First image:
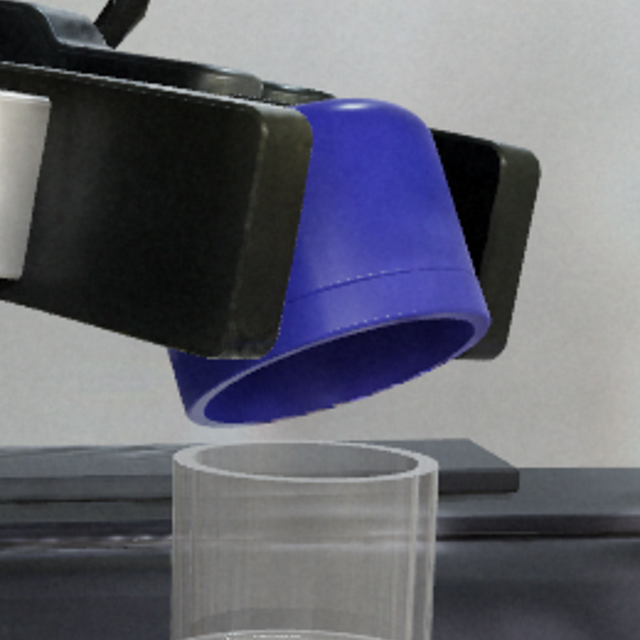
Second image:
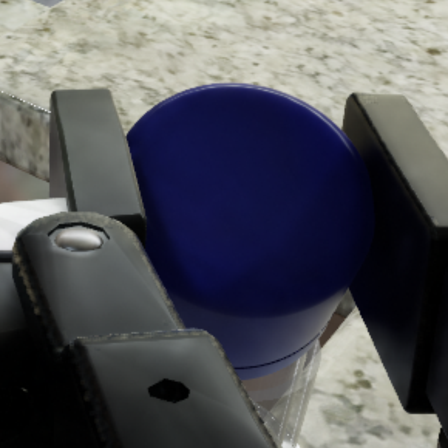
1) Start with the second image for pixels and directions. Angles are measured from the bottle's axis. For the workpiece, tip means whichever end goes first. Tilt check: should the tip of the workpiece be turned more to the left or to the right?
right
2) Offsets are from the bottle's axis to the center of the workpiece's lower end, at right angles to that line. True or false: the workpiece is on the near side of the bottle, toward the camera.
False
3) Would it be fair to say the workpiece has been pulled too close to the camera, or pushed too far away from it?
pushed
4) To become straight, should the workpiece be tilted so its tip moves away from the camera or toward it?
It should be tilted so its tip moves toward the camera.
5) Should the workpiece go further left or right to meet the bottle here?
right
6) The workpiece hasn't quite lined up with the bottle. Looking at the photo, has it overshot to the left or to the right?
It has overshot to the left.
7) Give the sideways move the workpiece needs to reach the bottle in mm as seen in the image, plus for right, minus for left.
+2.3 mm
